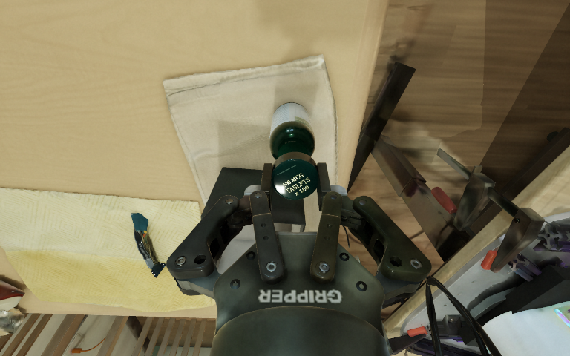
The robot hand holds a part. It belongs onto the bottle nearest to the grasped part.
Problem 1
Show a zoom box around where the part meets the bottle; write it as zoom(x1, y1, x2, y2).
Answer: zoom(220, 120, 320, 220)
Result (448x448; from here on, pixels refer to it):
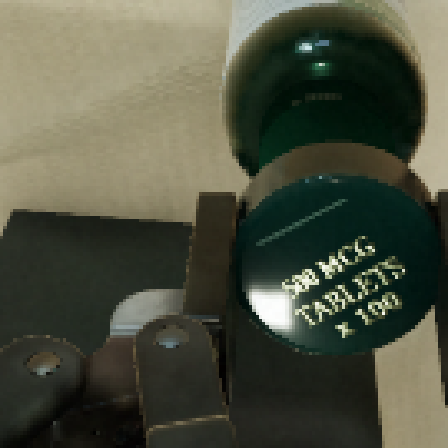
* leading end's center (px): x=335, y=233
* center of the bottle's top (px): x=326, y=161
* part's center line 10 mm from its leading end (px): x=336, y=261
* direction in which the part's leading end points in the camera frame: [0.01, -0.54, 0.84]
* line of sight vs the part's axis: 31°
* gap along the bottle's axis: 35.0 mm
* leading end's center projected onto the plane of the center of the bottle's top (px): x=331, y=149

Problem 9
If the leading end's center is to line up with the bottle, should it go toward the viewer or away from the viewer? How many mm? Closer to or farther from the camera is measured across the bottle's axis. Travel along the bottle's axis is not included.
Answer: away, 2.8 mm

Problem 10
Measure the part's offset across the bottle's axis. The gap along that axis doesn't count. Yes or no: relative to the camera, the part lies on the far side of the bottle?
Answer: No
